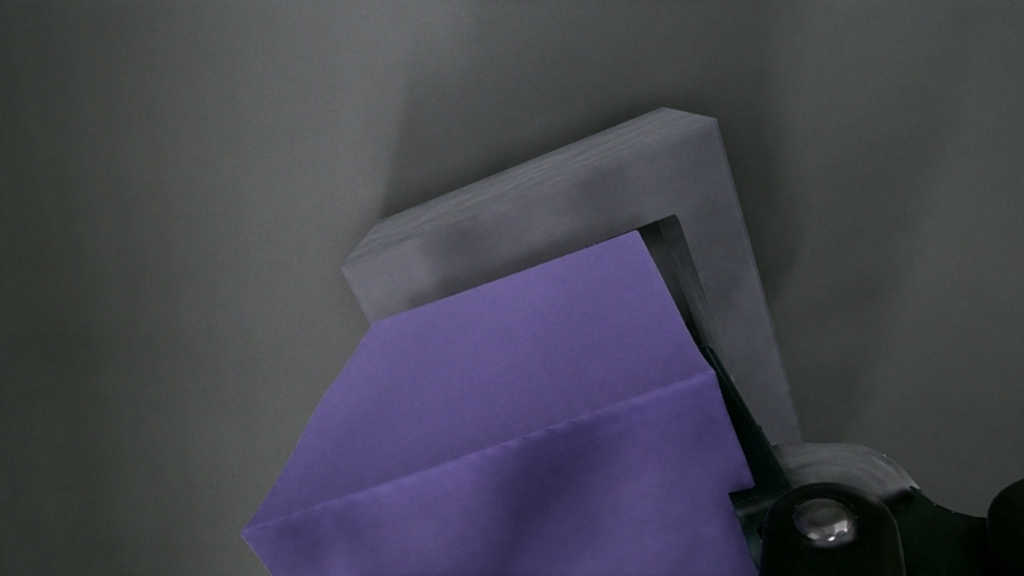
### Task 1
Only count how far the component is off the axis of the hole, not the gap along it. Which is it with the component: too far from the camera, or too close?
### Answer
Too close to the camera, 7 mm.
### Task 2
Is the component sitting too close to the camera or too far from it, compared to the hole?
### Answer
Too close
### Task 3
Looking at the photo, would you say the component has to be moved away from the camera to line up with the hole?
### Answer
Yes
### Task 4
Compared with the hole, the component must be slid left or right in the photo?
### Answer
Right
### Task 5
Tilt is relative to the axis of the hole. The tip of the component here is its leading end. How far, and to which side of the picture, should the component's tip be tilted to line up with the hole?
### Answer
5° to the left
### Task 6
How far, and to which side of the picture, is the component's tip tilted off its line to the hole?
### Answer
5° to the right
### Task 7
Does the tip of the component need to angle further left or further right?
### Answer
Further left
